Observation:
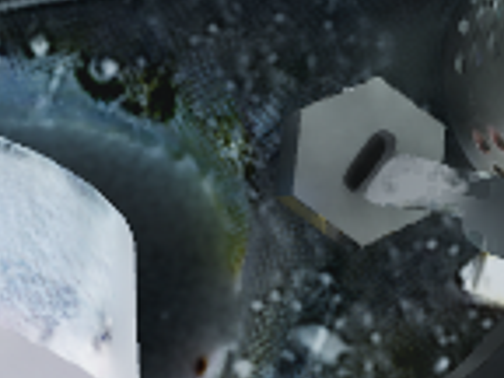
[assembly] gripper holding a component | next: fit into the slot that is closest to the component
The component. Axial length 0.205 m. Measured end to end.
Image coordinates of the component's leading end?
(379, 176)
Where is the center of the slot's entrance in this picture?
(370, 160)
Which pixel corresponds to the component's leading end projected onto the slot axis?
(373, 160)
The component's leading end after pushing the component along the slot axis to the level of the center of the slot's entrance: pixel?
(377, 176)
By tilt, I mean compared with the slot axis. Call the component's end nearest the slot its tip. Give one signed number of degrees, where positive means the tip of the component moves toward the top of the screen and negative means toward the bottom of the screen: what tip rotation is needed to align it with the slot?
-4.3
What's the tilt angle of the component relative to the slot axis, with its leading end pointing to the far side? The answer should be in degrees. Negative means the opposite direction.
5.8
